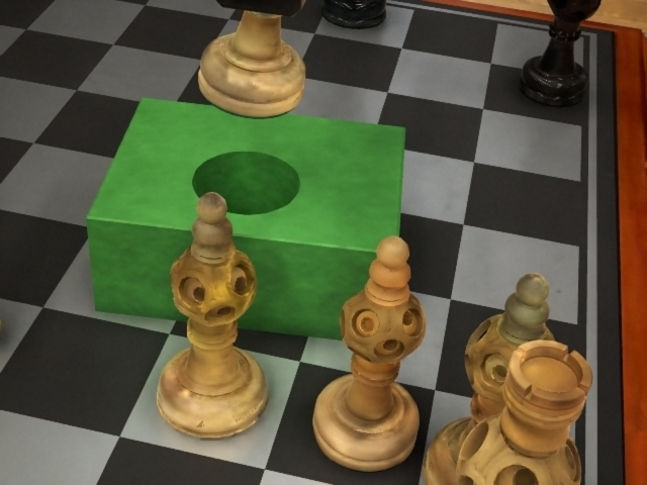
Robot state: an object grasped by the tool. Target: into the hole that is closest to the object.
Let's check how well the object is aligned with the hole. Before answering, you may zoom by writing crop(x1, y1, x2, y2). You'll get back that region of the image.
crop(90, 0, 400, 310)
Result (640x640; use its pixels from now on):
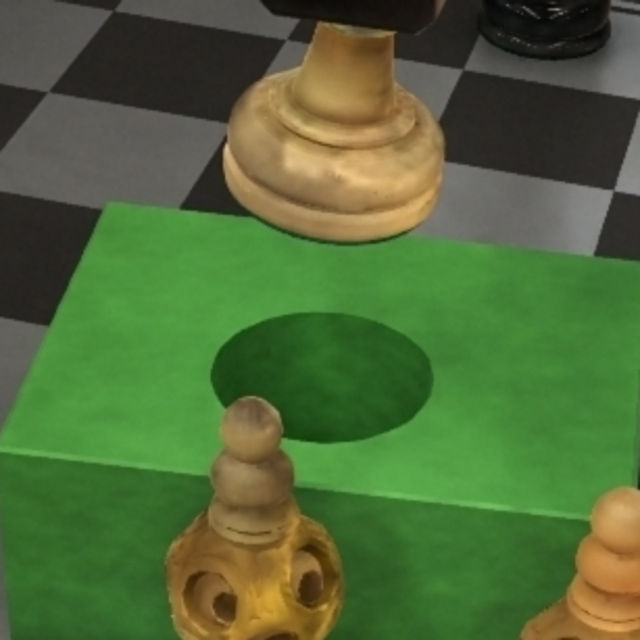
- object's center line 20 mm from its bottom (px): (350, 53)
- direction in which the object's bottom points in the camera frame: [-0.18, 0.74, 0.64]
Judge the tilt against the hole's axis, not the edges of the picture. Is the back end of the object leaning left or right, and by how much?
Right, 6°
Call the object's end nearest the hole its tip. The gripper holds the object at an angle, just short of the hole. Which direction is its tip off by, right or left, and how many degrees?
Left, 6 degrees
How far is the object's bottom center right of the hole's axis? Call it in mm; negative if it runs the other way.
0.1
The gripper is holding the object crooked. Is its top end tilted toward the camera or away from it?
toward
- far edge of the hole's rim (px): (324, 311)
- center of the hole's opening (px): (323, 374)
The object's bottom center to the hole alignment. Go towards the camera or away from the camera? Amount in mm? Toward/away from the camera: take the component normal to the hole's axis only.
towards, 0.5 mm
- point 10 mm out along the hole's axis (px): (324, 316)
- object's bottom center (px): (329, 186)
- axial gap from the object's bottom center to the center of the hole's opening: 30.7 mm
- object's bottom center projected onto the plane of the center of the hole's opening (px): (324, 372)
